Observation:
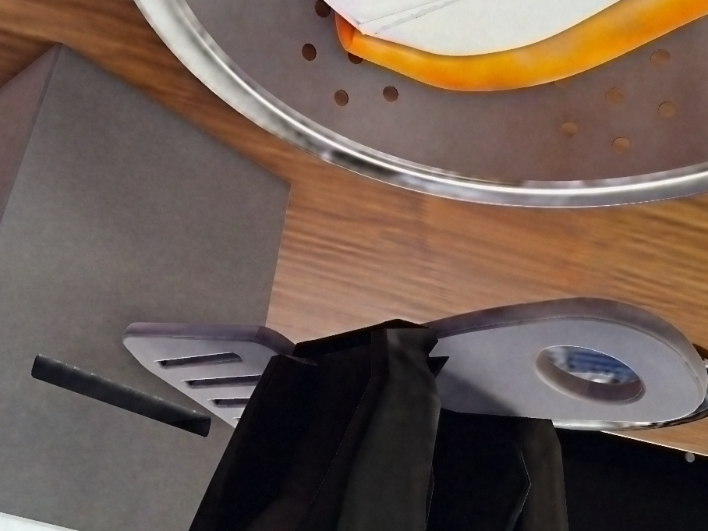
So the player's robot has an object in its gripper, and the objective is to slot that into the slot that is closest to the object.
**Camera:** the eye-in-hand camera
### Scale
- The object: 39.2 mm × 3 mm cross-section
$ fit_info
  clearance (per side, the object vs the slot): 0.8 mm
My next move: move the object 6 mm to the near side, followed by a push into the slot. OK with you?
Not yet. Swing the object's back end 5 degrees toward the top of the picture and 3 degrees to the far side, pivoting on its leading end. Roll it 13 degrees counterclockwise, as seen from its back end. Then make that move, and slide it straight in.

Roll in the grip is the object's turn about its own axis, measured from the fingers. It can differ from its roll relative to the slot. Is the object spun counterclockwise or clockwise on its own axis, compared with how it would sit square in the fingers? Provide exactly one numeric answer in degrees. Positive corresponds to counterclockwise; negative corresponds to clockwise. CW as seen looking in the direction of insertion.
-9
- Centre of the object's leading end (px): (185, 388)
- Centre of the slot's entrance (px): (128, 398)
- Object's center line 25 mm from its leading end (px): (267, 383)
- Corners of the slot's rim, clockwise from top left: (36, 352), (212, 416), (207, 438), (29, 376)
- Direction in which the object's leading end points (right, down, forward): [-0.69, 0.15, 0.71]
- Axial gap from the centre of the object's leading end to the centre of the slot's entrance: 11 mm
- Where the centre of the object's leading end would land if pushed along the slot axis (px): (154, 394)
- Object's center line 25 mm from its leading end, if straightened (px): (271, 370)
